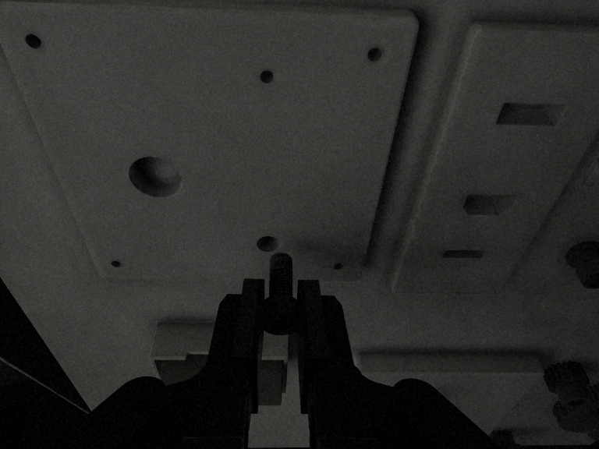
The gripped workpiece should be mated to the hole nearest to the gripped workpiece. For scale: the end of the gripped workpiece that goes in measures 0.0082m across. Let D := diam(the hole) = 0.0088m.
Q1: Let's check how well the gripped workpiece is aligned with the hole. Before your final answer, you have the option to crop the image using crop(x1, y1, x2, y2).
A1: crop(200, 190, 360, 350)
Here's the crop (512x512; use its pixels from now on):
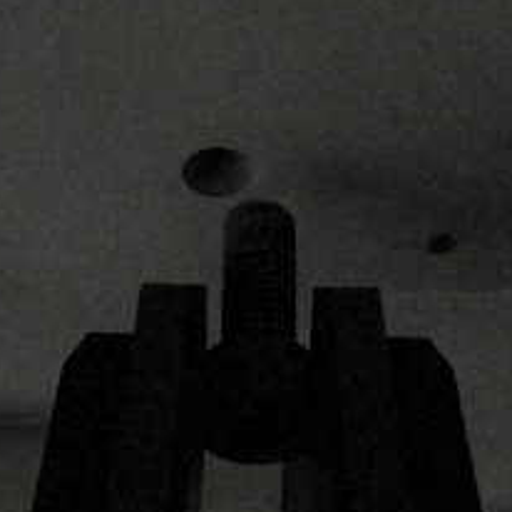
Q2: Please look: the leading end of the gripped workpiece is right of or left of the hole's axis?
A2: right
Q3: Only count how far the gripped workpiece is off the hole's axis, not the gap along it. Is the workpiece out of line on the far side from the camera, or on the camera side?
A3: On the camera side, 3.4 mm.
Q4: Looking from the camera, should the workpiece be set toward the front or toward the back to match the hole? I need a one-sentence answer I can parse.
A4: It should be set toward the back.
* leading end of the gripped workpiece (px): (260,221)
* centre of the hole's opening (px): (219,173)
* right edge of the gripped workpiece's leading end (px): (295,222)
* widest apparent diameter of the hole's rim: 72 px
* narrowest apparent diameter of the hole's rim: 49 px
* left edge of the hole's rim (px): (182,173)
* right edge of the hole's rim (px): (255,174)
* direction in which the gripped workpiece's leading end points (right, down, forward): [-0.02, -0.71, 0.71]
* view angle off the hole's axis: 48°
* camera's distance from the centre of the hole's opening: 17.5 cm
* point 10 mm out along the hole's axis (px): (217,236)
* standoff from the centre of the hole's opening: 10.5 mm
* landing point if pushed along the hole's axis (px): (260,155)
